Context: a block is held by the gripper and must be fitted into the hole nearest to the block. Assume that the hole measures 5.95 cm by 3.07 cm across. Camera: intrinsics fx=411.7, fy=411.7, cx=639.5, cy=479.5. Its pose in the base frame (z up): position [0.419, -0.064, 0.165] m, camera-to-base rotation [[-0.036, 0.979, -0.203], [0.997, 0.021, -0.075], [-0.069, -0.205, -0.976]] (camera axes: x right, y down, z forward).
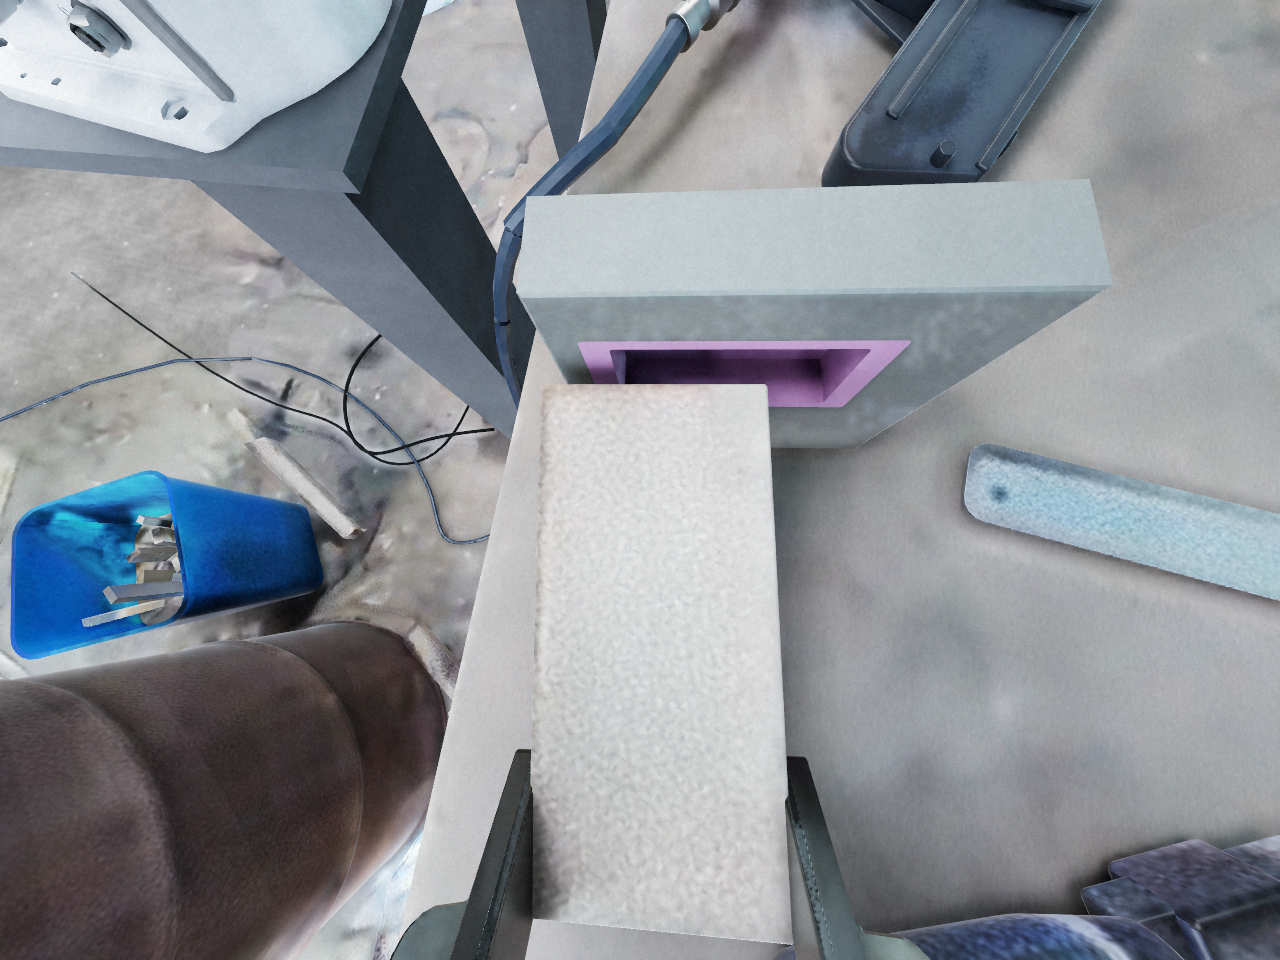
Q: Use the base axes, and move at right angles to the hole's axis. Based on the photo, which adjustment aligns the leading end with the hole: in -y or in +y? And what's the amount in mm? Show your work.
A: Move right ≈ 19.6 mm, along [0.00, 1.00, 0.05]
Move away from the camera ≈ -1.2 mm, along [0.00, 0.05, -1.00]
y: 19.6 × 1.0 + -1.2 × 0.05 = 19.5 mm
Answer: 19.5 mm +y
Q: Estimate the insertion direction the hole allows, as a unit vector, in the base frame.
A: [-1.00, 0.00, 0.00]
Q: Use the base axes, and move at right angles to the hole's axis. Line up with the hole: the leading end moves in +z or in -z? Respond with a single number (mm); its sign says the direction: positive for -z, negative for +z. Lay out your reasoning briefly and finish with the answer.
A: Move right ≈ 19.6 mm, along [0.00, 1.00, 0.05]
Move away from the camera ≈ -1.2 mm, along [0.00, 0.05, -1.00]
z: 19.6 × 0.05 + -1.2 × -1.0 = 2.2 mm
Answer: -2.2
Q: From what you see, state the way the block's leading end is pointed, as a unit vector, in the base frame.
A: [-1.00, -0.01, 0.07]
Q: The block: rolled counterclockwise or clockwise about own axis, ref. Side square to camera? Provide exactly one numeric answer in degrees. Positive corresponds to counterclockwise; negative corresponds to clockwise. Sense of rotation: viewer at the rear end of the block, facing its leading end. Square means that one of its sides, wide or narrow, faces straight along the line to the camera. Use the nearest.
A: 3
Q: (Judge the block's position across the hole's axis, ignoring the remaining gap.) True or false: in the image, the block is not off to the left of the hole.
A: False
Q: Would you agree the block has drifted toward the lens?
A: No
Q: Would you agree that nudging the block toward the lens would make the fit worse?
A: No
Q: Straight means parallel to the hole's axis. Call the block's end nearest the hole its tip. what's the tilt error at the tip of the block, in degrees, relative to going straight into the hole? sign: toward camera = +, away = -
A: +4°
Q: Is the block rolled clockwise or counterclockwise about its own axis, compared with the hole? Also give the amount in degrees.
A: 0 degrees
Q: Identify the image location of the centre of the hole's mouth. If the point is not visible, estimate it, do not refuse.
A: [728, 379]
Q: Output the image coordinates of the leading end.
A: [654, 401]
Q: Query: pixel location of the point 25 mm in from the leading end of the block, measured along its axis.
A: [652, 493]
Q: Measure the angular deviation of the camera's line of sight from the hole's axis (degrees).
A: 65
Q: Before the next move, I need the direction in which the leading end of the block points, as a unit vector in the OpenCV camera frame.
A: [0.03, -0.99, 0.13]
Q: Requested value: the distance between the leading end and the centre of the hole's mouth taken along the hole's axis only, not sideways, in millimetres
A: 5.4
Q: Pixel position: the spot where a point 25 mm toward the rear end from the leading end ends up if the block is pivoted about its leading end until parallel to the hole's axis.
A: [651, 492]
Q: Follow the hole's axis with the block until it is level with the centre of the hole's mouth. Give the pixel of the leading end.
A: [655, 382]
